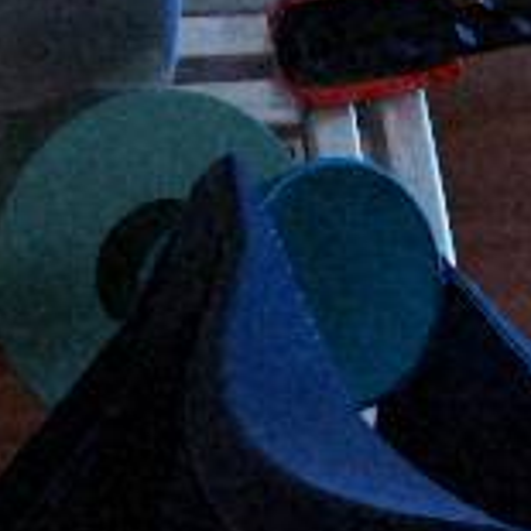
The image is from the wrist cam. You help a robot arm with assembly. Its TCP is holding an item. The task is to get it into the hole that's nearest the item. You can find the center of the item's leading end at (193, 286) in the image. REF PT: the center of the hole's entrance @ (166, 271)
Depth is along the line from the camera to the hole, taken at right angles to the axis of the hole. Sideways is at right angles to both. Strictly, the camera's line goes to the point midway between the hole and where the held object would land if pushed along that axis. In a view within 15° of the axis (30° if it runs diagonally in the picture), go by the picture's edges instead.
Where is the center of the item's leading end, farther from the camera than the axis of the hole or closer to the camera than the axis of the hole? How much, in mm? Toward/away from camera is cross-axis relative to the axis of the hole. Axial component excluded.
0.6 mm farther
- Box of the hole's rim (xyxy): [95, 198, 232, 342]
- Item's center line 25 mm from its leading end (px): (253, 286)
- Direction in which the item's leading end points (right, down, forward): [-0.45, 0.11, 0.88]
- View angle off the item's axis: 26°
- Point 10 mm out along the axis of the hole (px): (183, 281)
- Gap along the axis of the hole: 13.7 mm
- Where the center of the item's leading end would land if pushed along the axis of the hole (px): (168, 272)
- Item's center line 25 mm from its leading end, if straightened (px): (249, 315)
